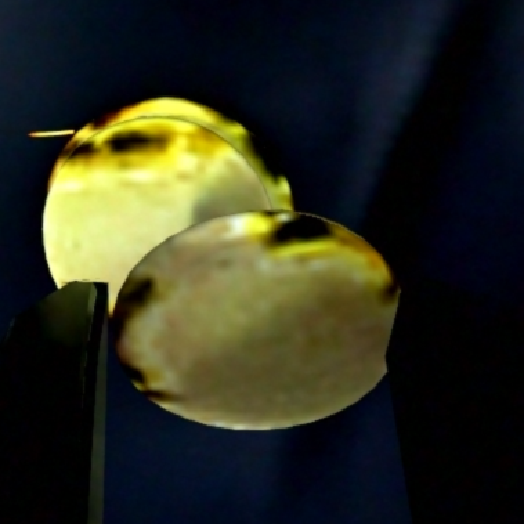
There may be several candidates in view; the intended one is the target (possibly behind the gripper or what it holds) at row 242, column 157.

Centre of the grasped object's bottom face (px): (258, 321)
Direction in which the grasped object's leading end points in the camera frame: [0.09, -0.65, 0.75]
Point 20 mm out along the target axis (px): (144, 304)
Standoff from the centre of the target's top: 25.0 mm
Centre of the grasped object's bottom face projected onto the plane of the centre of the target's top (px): (255, 239)
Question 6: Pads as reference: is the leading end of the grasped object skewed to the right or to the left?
Right
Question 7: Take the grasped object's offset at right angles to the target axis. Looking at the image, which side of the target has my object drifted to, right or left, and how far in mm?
Right, 14.1 mm
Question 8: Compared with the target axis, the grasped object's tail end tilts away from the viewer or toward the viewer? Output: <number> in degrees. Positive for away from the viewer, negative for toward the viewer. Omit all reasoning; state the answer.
12
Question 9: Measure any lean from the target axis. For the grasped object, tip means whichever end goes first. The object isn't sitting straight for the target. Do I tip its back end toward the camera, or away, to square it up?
Toward
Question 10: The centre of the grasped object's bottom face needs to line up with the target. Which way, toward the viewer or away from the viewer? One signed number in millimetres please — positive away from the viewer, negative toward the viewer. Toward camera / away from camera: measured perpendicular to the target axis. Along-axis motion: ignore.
1.7
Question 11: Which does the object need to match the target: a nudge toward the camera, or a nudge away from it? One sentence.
It needs a nudge away from the camera.
